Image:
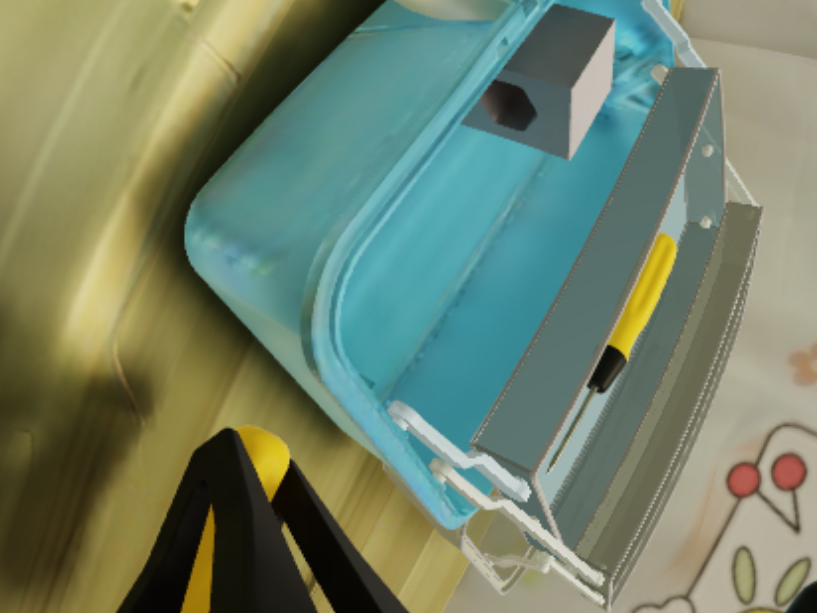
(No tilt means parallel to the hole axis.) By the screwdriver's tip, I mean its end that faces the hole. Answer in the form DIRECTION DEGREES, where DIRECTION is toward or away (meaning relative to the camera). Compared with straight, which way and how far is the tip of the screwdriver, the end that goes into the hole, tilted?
toward 3

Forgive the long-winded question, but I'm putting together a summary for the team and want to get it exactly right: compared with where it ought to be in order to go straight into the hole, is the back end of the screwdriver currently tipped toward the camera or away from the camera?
Away

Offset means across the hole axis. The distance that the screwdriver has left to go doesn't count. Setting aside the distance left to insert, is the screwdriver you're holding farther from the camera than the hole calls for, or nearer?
Nearer

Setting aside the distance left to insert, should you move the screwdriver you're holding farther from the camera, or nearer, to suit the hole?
Farther

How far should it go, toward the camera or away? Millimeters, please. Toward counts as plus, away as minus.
-9.3 mm

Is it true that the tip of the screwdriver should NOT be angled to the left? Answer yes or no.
yes

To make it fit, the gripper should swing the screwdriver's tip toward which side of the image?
Right

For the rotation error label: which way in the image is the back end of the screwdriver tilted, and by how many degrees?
Right, 8°
